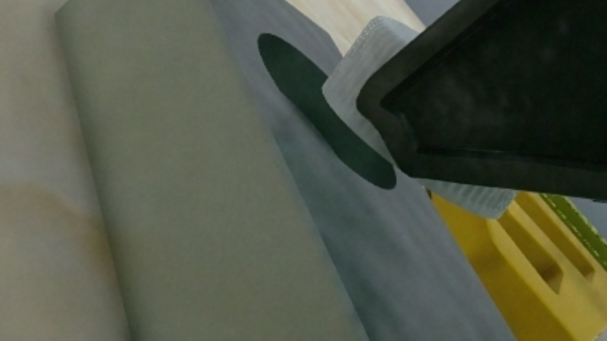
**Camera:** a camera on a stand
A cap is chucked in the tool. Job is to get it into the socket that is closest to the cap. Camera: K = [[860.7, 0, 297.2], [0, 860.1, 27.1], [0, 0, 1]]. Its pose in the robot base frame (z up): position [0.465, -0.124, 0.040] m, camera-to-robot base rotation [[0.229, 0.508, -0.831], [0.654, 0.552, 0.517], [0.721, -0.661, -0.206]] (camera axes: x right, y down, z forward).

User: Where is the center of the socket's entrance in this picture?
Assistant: (328, 108)
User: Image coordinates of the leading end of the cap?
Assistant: (411, 147)
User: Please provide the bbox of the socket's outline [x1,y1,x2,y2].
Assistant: [257, 33, 396, 189]
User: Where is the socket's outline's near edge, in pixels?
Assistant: (304, 122)
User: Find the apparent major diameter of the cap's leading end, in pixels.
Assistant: 220 px
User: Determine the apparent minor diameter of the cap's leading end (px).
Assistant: 45 px
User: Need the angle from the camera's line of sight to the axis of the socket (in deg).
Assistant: 76.1 degrees
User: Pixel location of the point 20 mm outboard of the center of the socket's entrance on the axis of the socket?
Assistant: (425, 23)
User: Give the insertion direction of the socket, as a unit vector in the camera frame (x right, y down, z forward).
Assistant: [-0.72, 0.66, 0.21]
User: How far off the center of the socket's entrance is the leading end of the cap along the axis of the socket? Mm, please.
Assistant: 7 mm
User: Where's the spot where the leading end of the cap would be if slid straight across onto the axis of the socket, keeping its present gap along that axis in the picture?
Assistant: (364, 77)
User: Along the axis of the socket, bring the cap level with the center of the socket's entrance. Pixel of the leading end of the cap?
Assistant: (372, 180)
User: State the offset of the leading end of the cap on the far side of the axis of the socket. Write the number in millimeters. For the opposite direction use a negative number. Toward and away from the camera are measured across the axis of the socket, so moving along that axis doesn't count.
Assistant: -8
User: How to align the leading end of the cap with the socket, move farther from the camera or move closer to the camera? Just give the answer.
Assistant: Farther
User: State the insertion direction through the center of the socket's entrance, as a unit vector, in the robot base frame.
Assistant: [0.00, 0.00, -1.00]
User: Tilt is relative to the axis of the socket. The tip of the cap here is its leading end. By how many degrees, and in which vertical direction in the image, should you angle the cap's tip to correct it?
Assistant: 13.2° up
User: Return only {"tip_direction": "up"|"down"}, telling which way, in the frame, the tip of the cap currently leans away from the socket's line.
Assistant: {"tip_direction": "down"}
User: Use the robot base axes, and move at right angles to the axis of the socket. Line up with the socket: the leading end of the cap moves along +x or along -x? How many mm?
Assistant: -x, 14 mm
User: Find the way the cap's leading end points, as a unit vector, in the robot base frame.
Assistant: [0.15, 0.17, -0.97]
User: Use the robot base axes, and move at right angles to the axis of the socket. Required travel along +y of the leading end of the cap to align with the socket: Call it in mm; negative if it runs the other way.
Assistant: -4
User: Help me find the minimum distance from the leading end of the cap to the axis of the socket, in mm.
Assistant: 15 mm
